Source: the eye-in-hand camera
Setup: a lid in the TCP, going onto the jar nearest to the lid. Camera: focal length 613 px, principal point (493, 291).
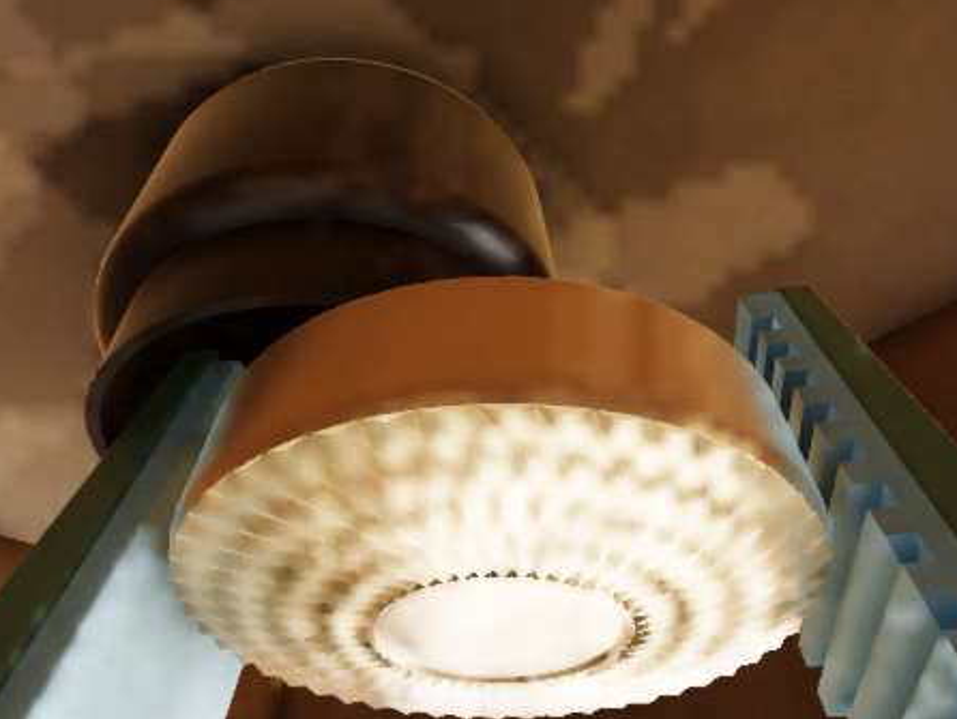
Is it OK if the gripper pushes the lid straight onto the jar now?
Not yet. Tilt the lid's back end 5° right and 4° away from the camera, pivoting on its leading end. Move the lid 17.2 mm left and 2.2 mm away from the camera. Then guide it straight on.
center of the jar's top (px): (331, 451)
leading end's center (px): (499, 489)
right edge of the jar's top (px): (548, 449)
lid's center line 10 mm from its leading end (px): (500, 590)
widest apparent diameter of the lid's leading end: 568 px
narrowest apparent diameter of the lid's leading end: 335 px
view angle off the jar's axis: 58°
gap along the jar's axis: 5.9 mm
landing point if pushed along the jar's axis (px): (494, 438)
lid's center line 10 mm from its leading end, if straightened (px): (508, 593)
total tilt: 6°
